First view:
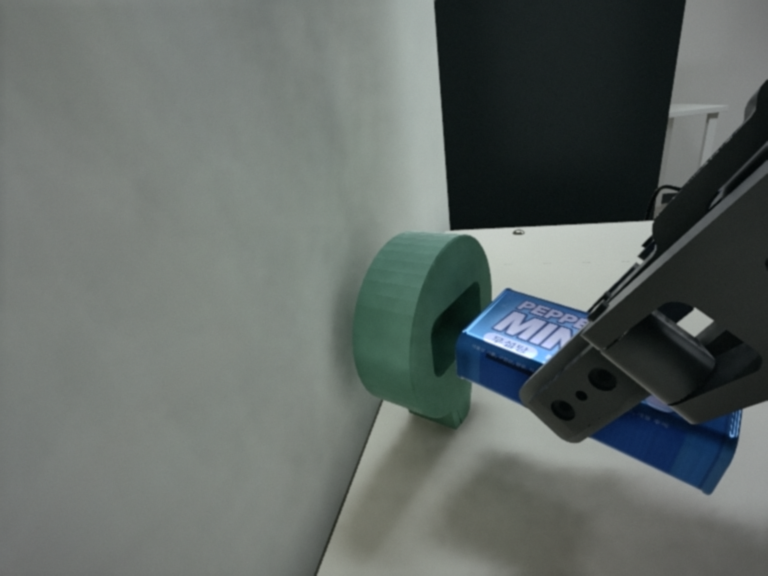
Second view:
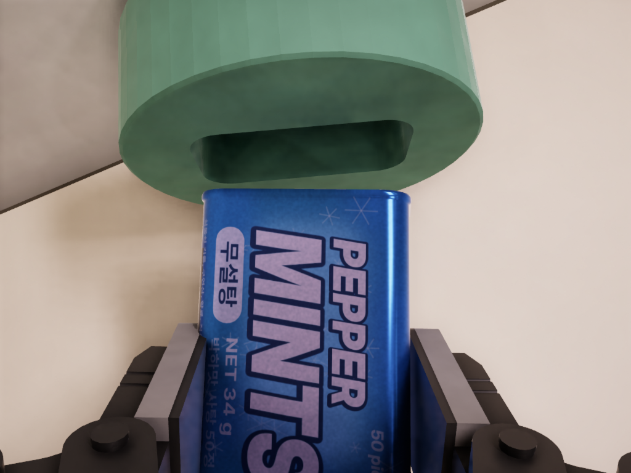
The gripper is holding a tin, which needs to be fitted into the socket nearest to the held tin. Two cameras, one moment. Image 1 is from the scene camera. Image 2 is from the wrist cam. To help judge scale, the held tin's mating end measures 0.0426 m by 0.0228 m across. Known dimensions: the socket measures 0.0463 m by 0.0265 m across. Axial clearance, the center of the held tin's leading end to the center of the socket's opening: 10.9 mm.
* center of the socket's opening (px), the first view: (458,326)
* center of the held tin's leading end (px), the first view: (484,330)
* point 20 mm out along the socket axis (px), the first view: (506,336)
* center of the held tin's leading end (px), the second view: (309,201)
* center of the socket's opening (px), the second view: (303,154)
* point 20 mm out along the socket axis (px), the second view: (312,243)
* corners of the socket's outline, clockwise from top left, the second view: (183,137), (419,117), (401,168), (207,185)
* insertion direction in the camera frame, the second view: [-0.09, -0.96, 0.28]
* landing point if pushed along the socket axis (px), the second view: (304,153)
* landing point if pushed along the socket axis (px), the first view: (459,325)
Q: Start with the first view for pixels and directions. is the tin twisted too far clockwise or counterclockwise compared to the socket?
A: counterclockwise
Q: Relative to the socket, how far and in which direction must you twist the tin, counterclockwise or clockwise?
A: Twist it 7° clockwise.
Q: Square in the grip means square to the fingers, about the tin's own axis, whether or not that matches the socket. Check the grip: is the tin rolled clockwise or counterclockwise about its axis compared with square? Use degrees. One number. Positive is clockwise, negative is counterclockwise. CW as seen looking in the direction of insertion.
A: -9
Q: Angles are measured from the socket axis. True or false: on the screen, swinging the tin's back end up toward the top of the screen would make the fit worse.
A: False
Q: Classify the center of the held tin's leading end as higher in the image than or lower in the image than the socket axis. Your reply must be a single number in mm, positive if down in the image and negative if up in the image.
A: -0.5
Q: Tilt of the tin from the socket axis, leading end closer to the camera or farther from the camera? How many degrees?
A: 3 degrees farther
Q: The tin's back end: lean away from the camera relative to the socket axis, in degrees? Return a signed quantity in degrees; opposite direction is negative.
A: -3
